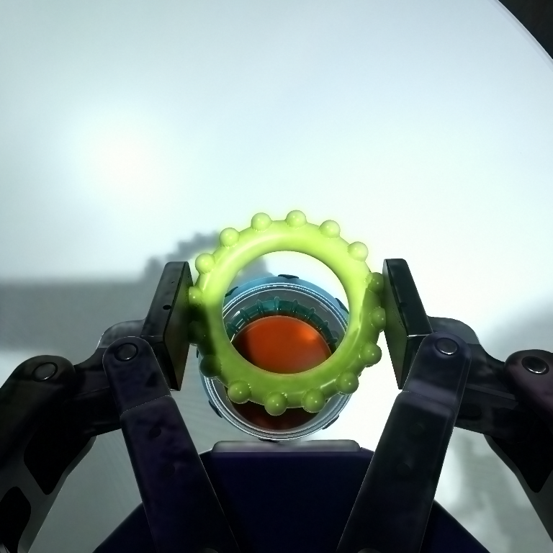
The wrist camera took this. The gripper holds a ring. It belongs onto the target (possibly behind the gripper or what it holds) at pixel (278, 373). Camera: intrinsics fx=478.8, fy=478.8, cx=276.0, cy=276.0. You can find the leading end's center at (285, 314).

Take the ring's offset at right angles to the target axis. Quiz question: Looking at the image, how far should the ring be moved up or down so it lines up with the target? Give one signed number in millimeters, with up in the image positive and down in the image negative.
-20.4 mm
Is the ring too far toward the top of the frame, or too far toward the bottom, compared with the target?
Too far toward the top
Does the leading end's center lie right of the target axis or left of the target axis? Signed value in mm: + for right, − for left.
+2.6
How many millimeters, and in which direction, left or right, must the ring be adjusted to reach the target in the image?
2.6 mm, left
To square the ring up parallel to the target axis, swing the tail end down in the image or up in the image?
down
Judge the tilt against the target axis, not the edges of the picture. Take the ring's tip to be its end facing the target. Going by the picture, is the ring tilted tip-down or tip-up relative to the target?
tip-down
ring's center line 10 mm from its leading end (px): (286, 309)
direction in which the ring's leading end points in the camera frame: [0.01, 0.24, 0.97]
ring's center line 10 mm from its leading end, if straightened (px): (286, 312)
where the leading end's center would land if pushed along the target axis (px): (285, 314)
